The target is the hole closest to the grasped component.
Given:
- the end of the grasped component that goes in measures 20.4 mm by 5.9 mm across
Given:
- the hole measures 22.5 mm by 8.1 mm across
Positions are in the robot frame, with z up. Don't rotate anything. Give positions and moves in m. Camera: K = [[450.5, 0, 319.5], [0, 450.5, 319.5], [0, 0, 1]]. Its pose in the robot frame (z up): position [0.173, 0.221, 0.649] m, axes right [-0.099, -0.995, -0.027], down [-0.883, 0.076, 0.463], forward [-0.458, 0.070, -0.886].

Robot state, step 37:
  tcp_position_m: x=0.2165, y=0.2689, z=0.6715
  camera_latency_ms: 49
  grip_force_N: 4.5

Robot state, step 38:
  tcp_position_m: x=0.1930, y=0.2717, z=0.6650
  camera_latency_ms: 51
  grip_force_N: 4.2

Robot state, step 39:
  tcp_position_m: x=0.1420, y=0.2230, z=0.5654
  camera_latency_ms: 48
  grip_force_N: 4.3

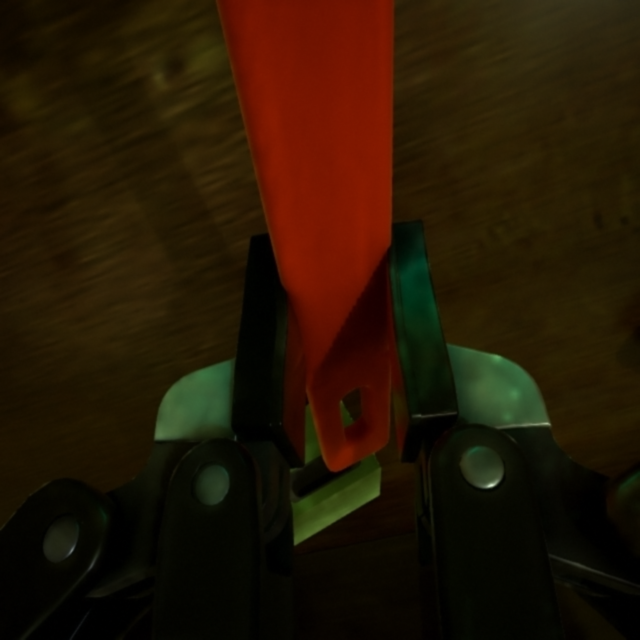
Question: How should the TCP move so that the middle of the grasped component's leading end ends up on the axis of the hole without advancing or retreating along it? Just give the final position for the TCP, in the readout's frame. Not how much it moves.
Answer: x=0.1418, y=0.2355, z=0.5658
